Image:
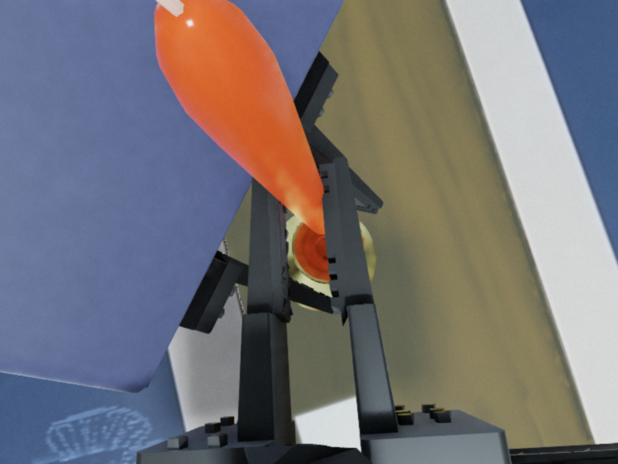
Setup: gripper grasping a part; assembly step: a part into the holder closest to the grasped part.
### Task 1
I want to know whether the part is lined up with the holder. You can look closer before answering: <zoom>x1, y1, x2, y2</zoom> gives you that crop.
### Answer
<zoom>200, 160, 390, 350</zoom>
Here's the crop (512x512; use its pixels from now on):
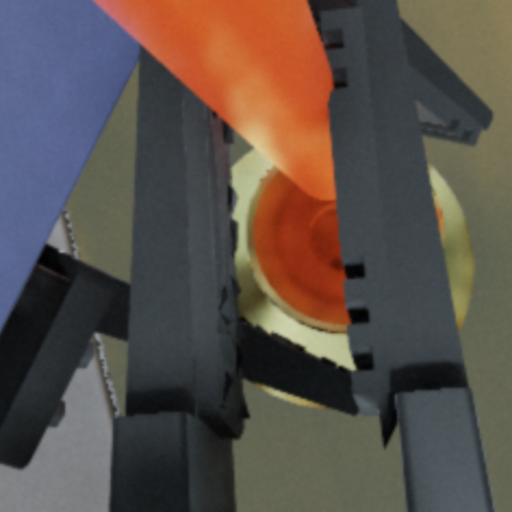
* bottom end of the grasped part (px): [327, 167]
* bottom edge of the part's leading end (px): [328, 200]
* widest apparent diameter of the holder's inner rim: 176 px
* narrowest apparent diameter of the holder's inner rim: 174 px
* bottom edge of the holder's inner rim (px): [345, 321]
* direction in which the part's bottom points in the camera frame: [0.09, 0.06, 0.99]
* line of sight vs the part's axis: 6 deg
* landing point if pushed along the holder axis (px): [327, 171]
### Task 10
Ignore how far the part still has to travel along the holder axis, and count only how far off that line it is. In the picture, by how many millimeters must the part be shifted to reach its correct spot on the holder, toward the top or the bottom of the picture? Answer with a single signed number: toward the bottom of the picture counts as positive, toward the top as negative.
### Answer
+11 mm
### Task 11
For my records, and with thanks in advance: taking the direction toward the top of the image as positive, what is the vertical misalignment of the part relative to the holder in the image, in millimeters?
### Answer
+11 mm
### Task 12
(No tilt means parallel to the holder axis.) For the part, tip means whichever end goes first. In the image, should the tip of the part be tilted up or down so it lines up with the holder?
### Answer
down
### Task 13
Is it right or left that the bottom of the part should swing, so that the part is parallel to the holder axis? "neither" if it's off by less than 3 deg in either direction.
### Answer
left
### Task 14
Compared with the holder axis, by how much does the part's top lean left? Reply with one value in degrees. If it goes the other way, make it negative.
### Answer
+5
